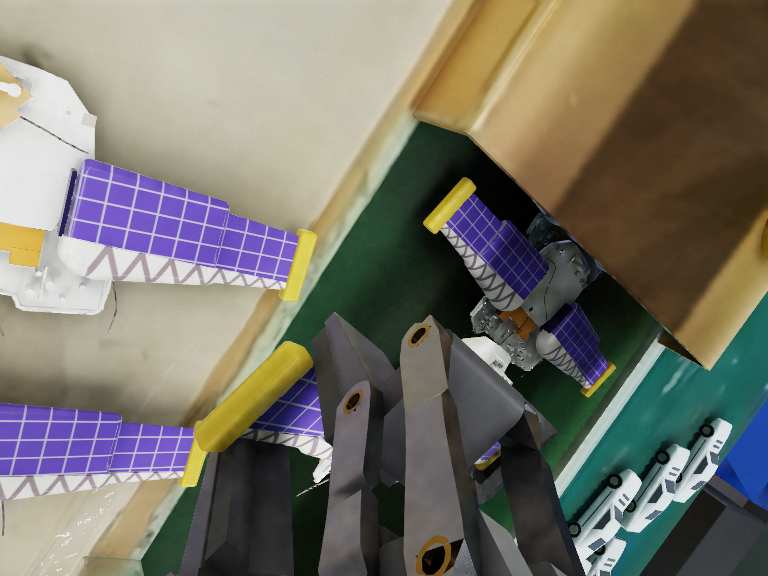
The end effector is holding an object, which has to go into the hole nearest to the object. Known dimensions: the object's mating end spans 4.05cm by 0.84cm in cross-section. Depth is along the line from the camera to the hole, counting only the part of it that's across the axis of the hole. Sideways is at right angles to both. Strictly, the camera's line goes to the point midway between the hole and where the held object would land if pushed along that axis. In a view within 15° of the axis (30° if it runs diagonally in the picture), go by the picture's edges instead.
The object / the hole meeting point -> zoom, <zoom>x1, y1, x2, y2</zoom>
<zoom>440, 370, 570, 500</zoom>
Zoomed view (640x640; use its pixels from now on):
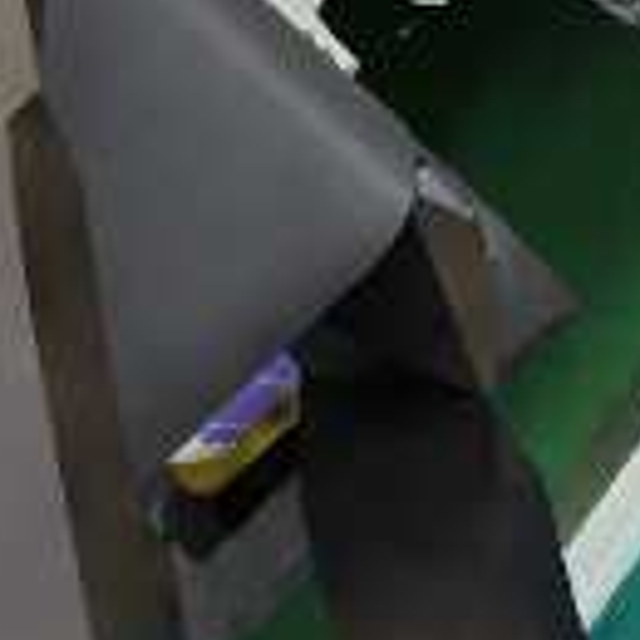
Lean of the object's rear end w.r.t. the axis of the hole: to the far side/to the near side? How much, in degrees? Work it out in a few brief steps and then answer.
Leading end at (291, 389)
10 mm back along its center line: (274, 386)
If it were straight, that would be at (273, 394)
The difference has a component of 3.4 px to the near side
At about 6.58 px/mm, that's 3.4 / 6.58 = 0.5 mm
Its rear end leans asin(0.5 / 10) = 3° that way, so its leading end points to the far side
=> 3° to the near side
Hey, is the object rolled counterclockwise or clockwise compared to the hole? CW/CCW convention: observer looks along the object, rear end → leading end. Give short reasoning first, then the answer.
Across its leading end, its midline runs from (192, 476) to (391, 302)
Matched to the hole, that would run from (195, 481) to (387, 298)
So it's rolled about 2° clockwise
=> Clockwise
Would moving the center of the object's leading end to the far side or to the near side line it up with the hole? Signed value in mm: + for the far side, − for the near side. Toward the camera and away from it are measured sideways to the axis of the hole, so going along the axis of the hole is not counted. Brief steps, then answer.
Leading end at (291, 389), hole at (268, 453)
Gap along the axis ≈ 15.7 mm
Pushed straight in, it lands at (317, 383)
Its miss has a component of 68.9 px to the near side
Scale that way ≈ 6.23 px/mm
Offset = 68.9 / 6.23 = 11.1 mm
=> 11.1
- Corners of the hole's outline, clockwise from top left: (155, 518), (339, 337), (384, 386), (197, 568)
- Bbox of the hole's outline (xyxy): [155, 337, 384, 568]
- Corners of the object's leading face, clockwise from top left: (174, 454), (372, 280), (409, 324), (209, 499)
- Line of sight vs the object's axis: 14°
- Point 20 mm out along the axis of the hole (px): (232, 465)
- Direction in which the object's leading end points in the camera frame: [0.42, 0.30, 0.85]
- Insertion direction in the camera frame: [0.44, 0.19, 0.88]
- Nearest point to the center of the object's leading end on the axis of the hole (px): (240, 462)
